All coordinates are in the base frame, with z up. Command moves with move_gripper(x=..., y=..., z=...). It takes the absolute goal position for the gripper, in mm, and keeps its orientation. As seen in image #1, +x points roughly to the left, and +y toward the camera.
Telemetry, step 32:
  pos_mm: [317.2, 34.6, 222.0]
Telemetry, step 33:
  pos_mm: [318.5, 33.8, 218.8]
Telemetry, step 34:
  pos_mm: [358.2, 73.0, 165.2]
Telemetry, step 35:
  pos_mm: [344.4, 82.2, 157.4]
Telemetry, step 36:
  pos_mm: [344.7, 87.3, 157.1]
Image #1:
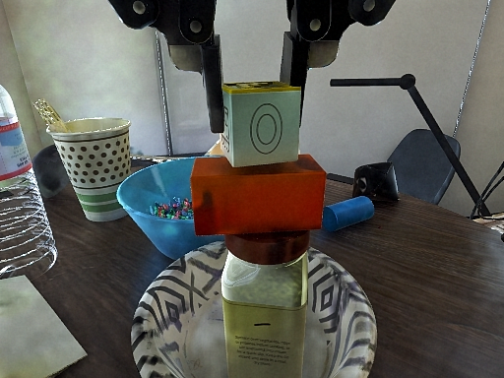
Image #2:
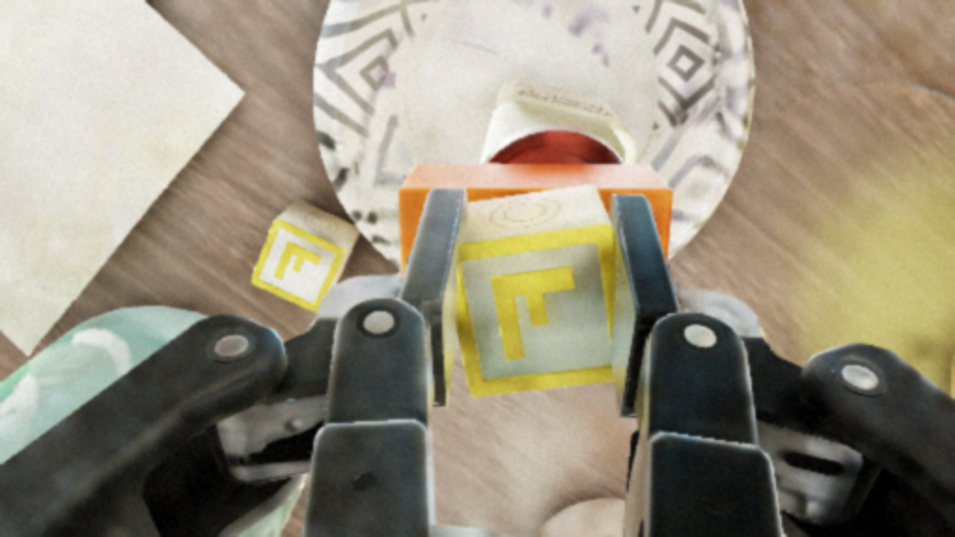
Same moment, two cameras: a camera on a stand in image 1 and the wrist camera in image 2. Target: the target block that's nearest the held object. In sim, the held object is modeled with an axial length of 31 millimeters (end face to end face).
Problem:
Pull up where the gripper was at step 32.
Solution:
[317.2, 34.6, 222.0]
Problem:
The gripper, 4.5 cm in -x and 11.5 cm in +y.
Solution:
move_gripper(x=299.7, y=202.3, z=157.1)
